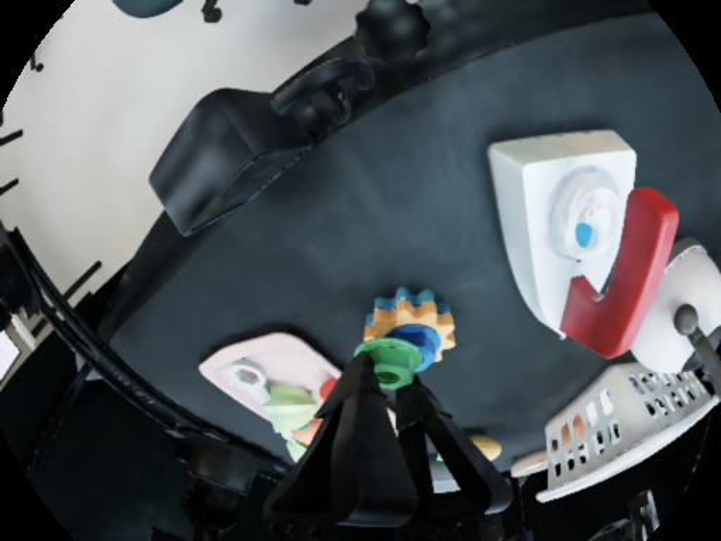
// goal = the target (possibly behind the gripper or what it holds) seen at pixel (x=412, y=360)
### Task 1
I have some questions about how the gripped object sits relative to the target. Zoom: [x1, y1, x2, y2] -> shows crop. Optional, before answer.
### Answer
[320, 250, 470, 400]
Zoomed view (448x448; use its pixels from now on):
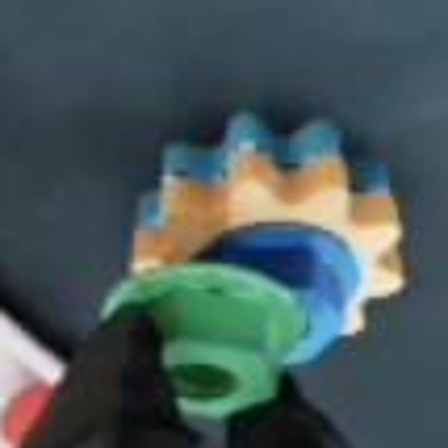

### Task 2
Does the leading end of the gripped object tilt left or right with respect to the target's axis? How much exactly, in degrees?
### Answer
Right, 3°

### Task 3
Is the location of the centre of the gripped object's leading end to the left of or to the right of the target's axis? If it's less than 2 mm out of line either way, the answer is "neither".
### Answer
Left

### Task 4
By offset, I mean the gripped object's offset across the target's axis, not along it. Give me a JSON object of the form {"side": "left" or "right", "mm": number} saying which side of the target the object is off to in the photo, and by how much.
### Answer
{"side": "left", "mm": 13}

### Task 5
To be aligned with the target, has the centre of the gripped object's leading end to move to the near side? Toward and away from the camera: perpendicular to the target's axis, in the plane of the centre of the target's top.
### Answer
No

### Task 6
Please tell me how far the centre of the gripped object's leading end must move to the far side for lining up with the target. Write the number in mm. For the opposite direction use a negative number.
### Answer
12

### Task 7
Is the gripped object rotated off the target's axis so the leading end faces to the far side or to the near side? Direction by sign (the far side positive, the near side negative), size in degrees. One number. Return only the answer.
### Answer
-4

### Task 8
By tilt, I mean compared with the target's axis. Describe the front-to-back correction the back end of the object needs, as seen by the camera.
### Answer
Leaning toward the camera

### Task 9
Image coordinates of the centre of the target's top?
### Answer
(275, 330)

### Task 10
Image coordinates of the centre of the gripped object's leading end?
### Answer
(204, 318)

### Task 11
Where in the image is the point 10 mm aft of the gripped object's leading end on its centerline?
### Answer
(199, 369)

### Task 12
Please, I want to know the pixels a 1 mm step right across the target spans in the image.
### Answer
5.4

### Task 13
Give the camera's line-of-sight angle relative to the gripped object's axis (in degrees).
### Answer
58°

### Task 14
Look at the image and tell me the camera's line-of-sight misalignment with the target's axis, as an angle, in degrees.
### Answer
55°

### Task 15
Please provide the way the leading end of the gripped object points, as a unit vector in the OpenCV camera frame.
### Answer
[0.13, -0.64, 0.76]

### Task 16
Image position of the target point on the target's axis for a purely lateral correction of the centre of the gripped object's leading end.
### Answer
(276, 355)
